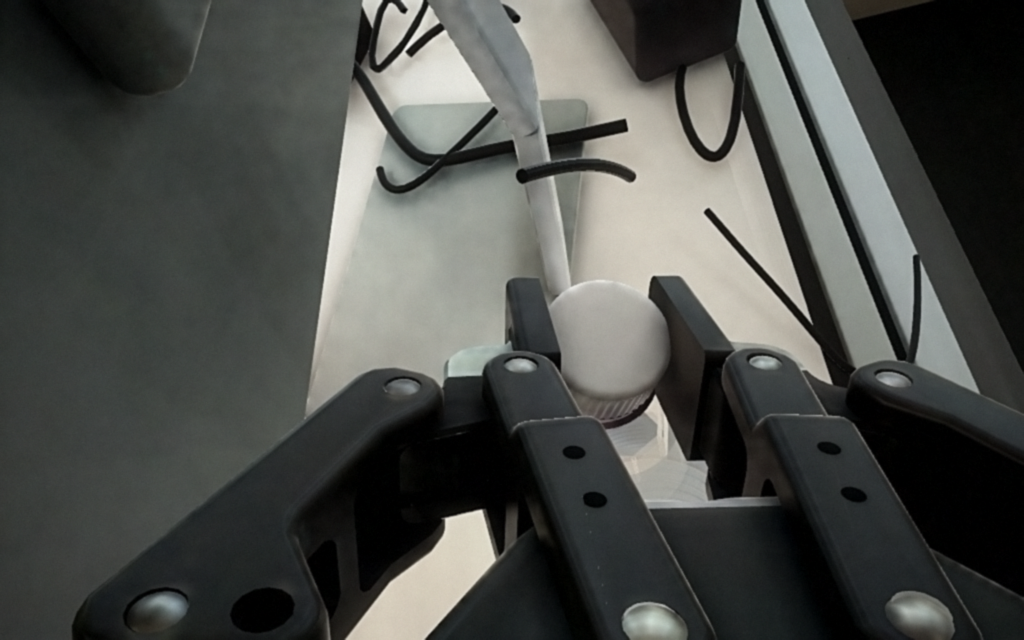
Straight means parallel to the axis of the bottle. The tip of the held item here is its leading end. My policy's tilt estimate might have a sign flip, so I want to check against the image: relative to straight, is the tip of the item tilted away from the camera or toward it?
The tip is tilted away from the camera.

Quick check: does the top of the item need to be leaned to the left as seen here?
Yes.

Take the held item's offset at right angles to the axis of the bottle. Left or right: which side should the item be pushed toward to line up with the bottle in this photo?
right

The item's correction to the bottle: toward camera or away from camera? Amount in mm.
Toward camera, 4 mm.

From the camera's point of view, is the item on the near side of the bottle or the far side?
The far side.
